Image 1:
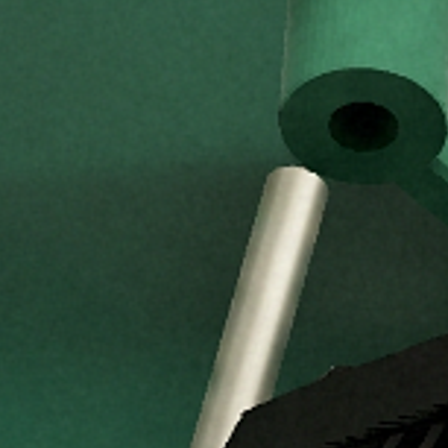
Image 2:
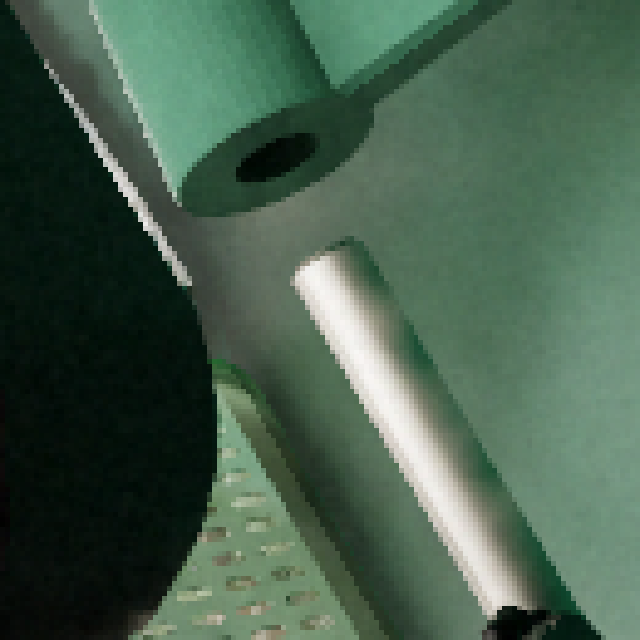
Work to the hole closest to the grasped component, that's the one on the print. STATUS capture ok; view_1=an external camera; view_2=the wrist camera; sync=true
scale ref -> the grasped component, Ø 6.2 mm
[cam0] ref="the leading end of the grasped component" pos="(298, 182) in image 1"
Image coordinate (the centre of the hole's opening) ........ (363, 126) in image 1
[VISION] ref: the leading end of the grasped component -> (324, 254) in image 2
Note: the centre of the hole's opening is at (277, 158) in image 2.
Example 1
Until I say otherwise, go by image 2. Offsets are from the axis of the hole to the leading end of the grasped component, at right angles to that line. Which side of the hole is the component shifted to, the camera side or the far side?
The far side, 6.1 mm.
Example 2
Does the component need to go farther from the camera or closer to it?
Closer to the camera, by 6.1 mm.
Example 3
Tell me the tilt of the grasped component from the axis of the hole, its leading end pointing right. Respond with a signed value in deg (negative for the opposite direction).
-3.6
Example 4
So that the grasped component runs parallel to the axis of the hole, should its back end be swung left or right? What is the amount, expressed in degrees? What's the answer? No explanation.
left, 3.6 degrees
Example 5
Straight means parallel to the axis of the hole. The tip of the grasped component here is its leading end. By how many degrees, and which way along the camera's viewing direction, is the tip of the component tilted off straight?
10.7° toward the camera
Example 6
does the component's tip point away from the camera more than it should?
no
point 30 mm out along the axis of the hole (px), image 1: (347, 355)
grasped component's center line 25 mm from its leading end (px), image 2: (489, 538)
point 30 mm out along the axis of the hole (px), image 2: (453, 514)
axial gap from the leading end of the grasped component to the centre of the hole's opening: 6.3 mm
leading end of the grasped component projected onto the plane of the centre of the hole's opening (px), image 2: (290, 185)
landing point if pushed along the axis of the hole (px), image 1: (302, 135)
